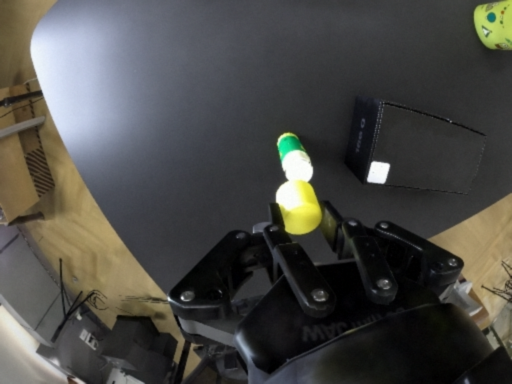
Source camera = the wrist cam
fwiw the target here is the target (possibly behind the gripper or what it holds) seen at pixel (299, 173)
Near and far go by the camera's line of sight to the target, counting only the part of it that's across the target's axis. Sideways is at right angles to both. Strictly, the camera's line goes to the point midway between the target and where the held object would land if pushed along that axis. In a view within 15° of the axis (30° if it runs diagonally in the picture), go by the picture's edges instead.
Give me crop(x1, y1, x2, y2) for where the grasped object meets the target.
crop(230, 150, 340, 260)
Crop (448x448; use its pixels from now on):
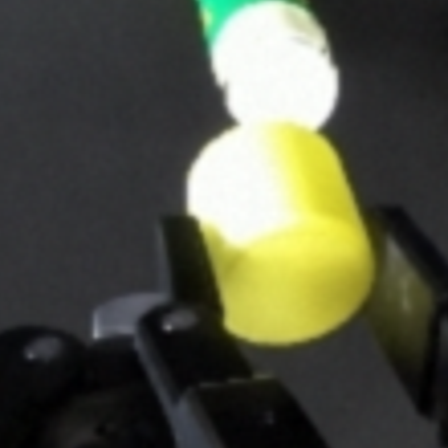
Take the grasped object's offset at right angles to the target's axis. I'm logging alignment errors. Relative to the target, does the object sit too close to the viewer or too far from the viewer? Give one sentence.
It sits too far from the viewer.
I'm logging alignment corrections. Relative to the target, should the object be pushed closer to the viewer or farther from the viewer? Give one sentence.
It should be pushed closer to the viewer.
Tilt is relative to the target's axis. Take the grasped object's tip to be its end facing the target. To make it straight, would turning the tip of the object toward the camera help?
No
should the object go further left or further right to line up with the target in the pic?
further right
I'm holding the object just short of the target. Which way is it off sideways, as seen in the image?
Left.
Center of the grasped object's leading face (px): (265, 186)
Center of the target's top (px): (284, 93)
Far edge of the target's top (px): (298, 141)
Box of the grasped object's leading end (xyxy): [187, 120, 341, 245]
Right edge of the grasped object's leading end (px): (339, 162)
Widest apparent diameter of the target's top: 109 px
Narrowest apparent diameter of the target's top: 100 px
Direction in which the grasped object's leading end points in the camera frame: [-0.03, -0.59, 0.81]
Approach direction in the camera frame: [0.03, -0.44, 0.90]
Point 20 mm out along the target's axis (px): (297, 129)
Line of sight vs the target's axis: 23°
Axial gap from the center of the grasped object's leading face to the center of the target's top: 35.5 mm
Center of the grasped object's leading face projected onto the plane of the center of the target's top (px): (246, 115)
